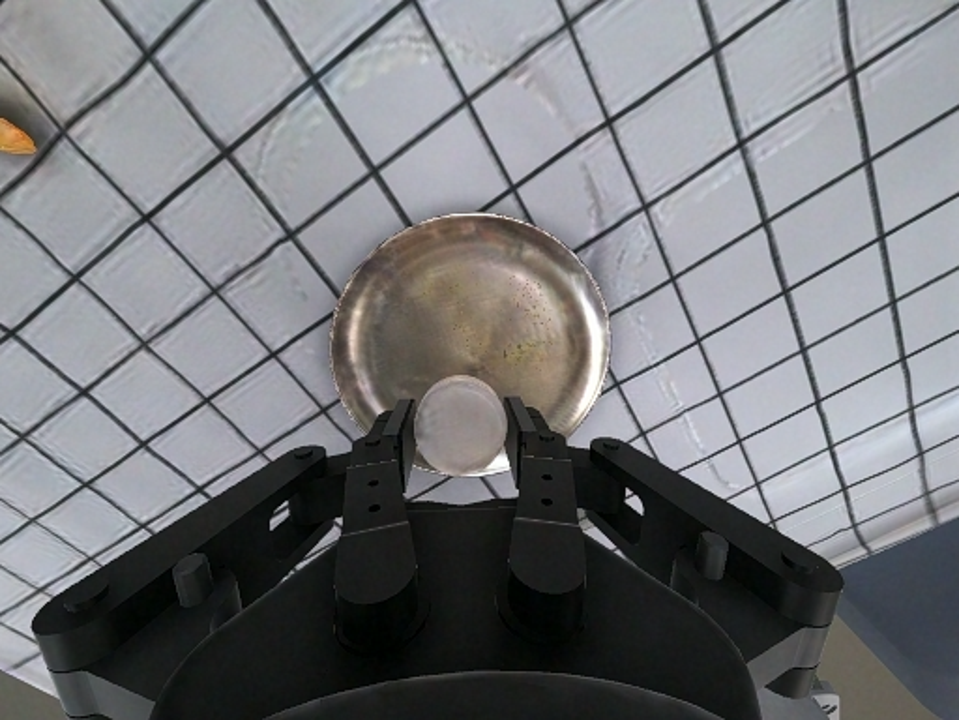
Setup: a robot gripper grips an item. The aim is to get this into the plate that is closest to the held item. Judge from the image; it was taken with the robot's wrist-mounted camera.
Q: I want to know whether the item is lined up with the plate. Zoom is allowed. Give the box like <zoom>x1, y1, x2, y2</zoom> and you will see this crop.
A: <zoom>100, 100, 640, 640</zoom>
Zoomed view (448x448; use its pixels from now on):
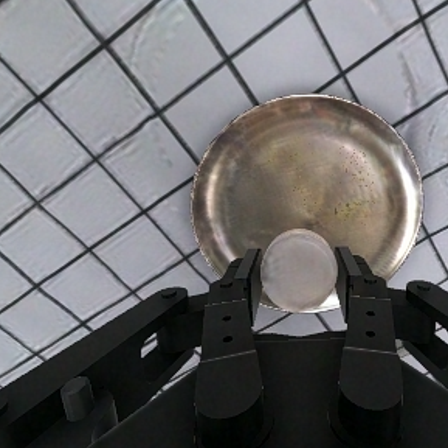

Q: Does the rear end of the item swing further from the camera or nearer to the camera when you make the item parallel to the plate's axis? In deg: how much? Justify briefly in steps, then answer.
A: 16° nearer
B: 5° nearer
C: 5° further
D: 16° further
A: Leading end at [299, 264]
20 mm back along its center line: [299, 275]
If it were straight, that would be at [298, 286]
The difference has a component of 9.9 px nearer to the camera
At about 1.78 px/mm, that's 9.9 / 1.78 = 5.6 mm
Its rear end leans asin(5.6 / 20) = 16° that way, so its leading end points further from the camera
Answer: D

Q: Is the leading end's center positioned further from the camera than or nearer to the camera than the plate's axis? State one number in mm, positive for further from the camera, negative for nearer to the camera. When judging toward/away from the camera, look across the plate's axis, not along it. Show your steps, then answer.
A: Leading end at [299, 264], plate at [311, 219]
Gap along the axis ≈ 24.1 mm
Pushed straight in, it lands at [299, 244]
Its miss has a component of 24.6 px further from the camera
Scale that way ≈ 1.5 px/mm
Offset = 24.6 / 1.5 = 16.4 mm
Answer: 16.4

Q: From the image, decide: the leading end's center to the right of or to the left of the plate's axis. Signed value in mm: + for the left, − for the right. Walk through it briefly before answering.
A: Leading end at [299, 264], plate at [311, 219]
Gap along the axis ≈ 24.1 mm
Pushed straight in, it lands at [299, 244]
Its miss has a component of 12.8 px to the left
Scale that way ≈ 1.64 px/mm
Offset = 12.8 / 1.64 = 7.8 mm
Answer: 7.8

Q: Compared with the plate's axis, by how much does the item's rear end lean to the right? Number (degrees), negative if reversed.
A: 1

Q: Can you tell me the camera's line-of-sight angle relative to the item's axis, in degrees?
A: 15°

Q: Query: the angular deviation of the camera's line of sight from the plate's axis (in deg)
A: 22°
